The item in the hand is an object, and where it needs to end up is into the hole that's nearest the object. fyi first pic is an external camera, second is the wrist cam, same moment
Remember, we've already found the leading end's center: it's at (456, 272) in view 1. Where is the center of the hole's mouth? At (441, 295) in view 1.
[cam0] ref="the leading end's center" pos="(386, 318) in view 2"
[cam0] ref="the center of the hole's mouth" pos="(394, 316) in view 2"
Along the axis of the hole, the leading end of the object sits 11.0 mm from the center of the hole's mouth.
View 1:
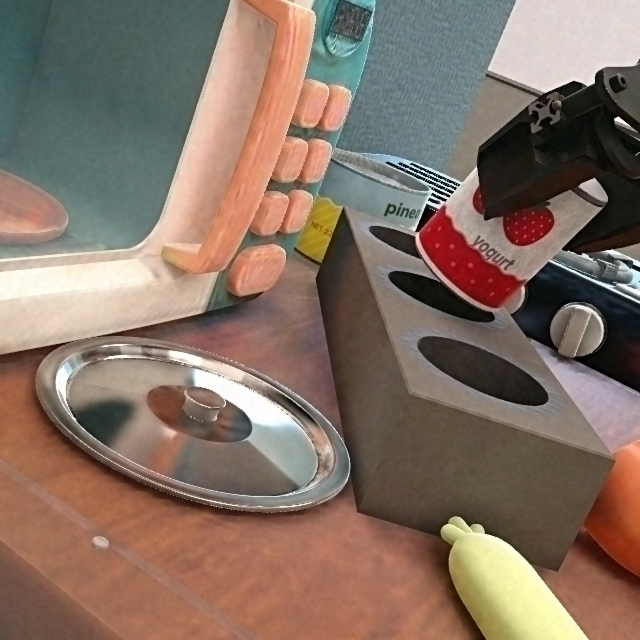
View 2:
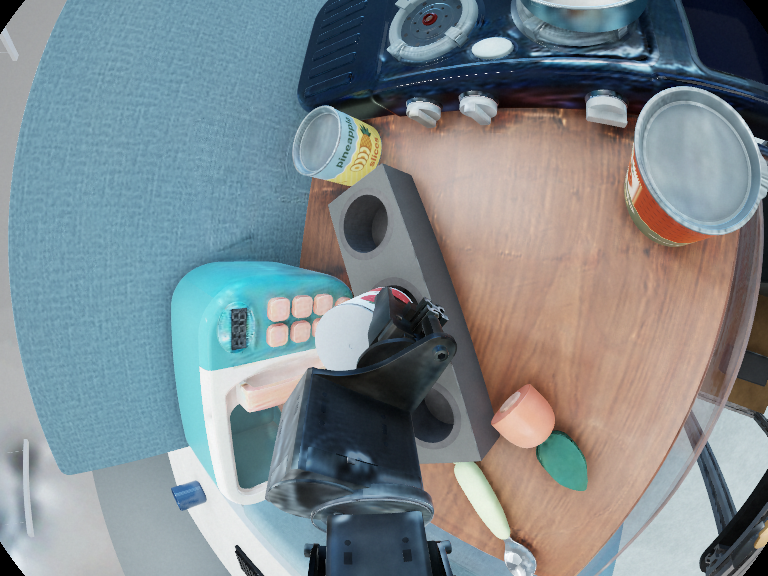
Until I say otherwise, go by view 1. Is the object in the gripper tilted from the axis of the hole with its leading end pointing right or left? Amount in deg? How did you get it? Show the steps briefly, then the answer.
Leading end at (456, 272)
30 mm back along its center line: (508, 218)
If it were straight, that would be at (487, 202)
The difference has a component of 25.4 px right
At about 2.62 px/mm, that's 25.4 / 2.62 = 9.7 mm
Its tail end leans asin(9.7 / 30) = 19° that way, so its leading end points left
Answer: left, 19 degrees
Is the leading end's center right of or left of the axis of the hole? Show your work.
Leading end at (456, 272), hole at (441, 295)
Gap along the axis ≈ 11.0 mm
Pushed straight in, it lands at (446, 297)
Its miss has a component of 5.0 px right
Scale that way ≈ 2.52 px/mm
Offset = 5.0 / 2.52 = 2.0 mm
Answer: right
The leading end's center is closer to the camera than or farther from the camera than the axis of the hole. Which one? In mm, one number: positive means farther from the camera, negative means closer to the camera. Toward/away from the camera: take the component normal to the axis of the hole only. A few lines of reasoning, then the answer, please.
View 1: leading end at (456, 272), hole at (441, 295)
View 2: leading end at (386, 318), hole at (394, 316)
Let g be the gap along the axis, d the offset away from view 1's camera, and s the offset to the right in view 1
s ≈ 2.0 mm
In view 1 it looks 10.8 mm out along the axis: 0.97 g + 0.23 d = 10.8
In view 2 it looks -0.1 mm across the axis (down is positive): -0.99 d + 0.16 s = -0.1
Solving: g = 11.0 mm, d = 0.4 mm
Answer: 0.4
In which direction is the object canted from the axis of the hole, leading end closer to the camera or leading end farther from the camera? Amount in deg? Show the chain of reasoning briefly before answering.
If it were straight, the object would be seen about 78° from end-on
It's seen about 71° from end-on
Its tail end leans 78 - 71 = 7° closer to the camera, so its leading end points farther from the camera
Answer: farther, 7 degrees
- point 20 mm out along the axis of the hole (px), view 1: (461, 250)
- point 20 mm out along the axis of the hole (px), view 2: (376, 320)
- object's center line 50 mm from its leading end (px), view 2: (358, 340)
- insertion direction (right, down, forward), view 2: [0.62, -0.05, 0.78]
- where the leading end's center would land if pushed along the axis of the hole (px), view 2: (396, 316)
